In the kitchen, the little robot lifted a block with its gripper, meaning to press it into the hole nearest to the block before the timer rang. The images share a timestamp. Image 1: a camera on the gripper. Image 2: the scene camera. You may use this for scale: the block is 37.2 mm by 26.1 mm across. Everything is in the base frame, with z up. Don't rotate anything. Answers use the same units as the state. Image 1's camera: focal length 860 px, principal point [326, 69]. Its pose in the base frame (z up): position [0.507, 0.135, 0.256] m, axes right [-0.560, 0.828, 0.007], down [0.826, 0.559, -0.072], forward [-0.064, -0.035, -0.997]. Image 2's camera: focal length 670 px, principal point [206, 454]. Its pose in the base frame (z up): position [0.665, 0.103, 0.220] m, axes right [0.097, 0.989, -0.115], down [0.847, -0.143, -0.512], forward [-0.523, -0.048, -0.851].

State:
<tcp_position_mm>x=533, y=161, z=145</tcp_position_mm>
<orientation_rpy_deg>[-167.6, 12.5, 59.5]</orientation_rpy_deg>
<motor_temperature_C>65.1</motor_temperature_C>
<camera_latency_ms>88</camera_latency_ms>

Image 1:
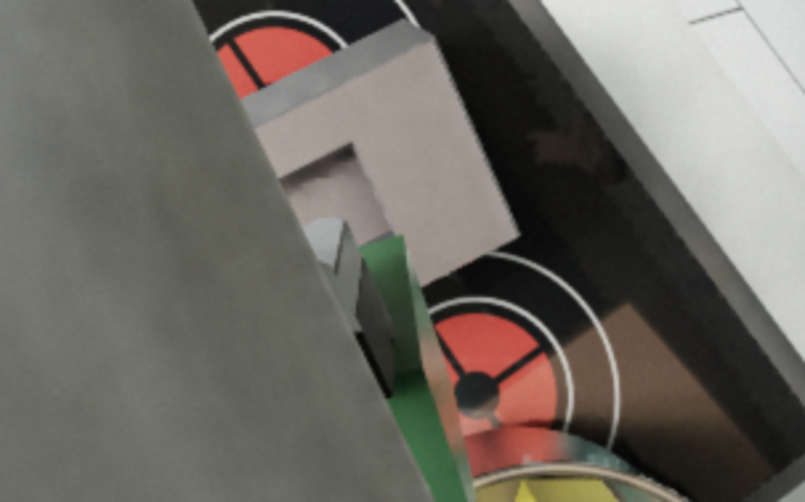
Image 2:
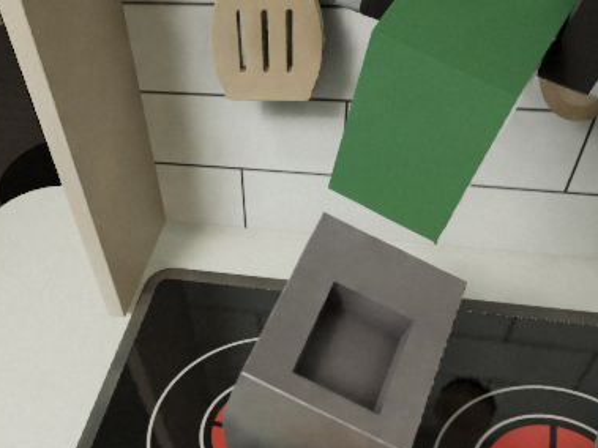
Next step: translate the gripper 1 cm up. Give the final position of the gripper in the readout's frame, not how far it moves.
x=533, y=161, z=155

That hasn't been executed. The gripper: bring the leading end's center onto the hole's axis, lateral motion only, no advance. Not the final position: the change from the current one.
x=4, y=12, z=-4
